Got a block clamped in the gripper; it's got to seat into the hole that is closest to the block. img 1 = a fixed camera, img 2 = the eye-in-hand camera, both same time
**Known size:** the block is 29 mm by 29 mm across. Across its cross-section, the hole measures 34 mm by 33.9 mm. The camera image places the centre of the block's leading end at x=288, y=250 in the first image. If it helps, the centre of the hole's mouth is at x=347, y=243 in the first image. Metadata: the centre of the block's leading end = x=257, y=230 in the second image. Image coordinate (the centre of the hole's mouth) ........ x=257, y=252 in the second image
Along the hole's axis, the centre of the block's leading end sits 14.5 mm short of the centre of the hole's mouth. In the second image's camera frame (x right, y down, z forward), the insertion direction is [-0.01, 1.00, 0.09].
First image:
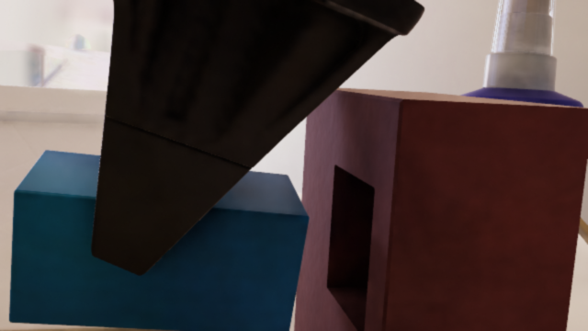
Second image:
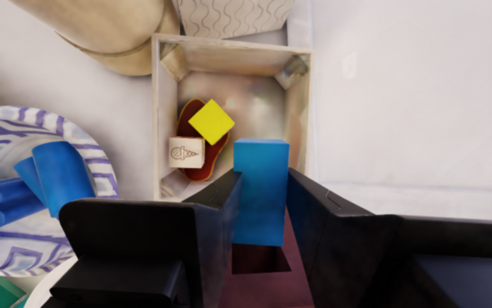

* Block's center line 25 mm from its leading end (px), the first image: x=183, y=242
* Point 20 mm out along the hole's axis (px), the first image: x=266, y=243
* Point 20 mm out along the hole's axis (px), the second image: x=258, y=223
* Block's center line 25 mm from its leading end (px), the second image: x=258, y=194
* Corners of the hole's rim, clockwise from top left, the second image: x=231, y=238, x=276, y=237, x=292, y=271, x=231, y=274
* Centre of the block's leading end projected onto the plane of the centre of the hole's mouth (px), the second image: x=257, y=251
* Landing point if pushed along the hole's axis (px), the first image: x=347, y=250

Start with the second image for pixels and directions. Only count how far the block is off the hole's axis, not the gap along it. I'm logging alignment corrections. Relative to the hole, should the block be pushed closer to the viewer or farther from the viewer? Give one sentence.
It should be pushed closer to the viewer.

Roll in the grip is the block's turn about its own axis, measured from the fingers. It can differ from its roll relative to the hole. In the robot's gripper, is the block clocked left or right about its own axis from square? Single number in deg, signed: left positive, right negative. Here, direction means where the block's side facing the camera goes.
+3

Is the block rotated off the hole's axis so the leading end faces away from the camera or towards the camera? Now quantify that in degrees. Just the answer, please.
4° away

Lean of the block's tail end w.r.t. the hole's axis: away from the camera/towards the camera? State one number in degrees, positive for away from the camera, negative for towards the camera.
-4

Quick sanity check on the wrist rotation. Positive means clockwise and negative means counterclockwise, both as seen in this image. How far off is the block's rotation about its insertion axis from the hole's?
9°

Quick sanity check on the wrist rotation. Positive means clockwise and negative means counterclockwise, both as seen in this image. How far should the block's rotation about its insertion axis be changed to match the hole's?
-9°

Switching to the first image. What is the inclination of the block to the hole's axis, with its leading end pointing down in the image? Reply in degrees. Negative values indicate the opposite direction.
+4

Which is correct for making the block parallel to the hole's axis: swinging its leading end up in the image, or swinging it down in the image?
Up

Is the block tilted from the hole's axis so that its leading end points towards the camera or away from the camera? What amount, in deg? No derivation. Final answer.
1° away
